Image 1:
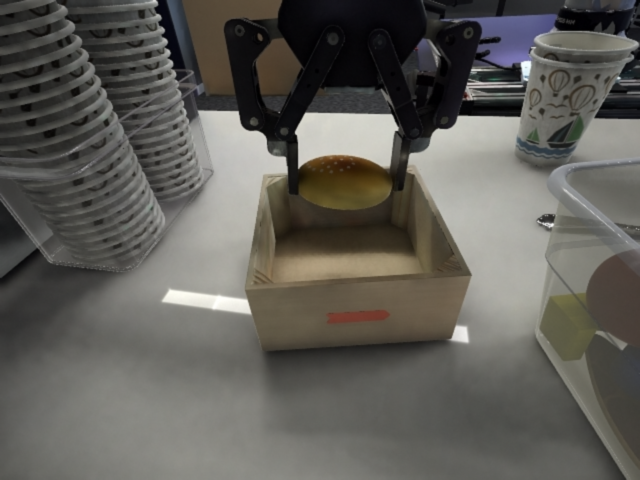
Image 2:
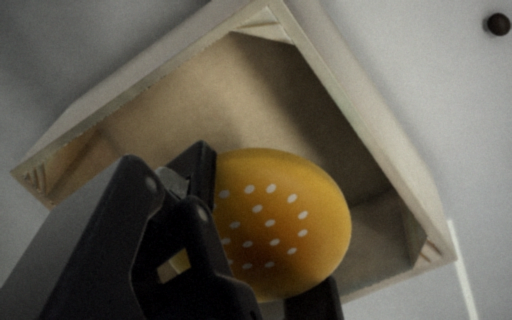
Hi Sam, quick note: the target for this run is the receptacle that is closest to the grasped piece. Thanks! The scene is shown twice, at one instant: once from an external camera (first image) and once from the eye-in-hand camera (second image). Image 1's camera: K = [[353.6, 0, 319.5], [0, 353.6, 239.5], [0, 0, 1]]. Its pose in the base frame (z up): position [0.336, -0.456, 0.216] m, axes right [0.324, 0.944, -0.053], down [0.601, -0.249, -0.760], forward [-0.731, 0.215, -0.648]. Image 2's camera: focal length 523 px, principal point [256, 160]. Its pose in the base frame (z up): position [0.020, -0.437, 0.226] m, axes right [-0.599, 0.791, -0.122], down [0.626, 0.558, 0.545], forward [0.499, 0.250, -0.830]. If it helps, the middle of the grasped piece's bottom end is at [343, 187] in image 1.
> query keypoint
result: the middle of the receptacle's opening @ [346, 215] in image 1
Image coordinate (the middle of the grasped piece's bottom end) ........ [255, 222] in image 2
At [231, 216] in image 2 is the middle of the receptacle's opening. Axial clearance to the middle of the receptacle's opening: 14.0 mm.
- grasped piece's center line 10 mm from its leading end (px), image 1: [343, 174]
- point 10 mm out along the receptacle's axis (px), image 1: [346, 203]
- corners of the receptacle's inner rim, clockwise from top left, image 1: [267, 176], [411, 166], [462, 271], [251, 284]
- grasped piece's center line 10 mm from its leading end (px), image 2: [255, 240]
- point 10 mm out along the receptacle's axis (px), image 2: [227, 232]
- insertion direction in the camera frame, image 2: [0.12, -0.54, 0.83]
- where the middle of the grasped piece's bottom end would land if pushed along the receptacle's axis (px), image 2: [259, 199]
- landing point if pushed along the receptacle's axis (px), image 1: [343, 203]
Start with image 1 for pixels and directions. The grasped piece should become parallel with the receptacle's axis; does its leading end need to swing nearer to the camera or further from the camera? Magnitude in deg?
further, 6°
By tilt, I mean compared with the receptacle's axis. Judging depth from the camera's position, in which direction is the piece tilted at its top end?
Away from the camera's position
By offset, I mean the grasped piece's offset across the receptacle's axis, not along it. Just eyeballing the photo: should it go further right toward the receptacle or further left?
It should go further right.
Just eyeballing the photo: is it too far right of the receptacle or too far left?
It's too far left.
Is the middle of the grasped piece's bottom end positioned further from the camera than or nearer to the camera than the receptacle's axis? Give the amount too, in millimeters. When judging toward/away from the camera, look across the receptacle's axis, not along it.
further, 14.9 mm
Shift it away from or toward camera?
Toward
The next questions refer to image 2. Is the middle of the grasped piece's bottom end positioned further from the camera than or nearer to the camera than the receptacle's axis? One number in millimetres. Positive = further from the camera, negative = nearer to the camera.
-11.6
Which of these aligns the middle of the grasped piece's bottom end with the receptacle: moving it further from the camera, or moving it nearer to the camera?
further
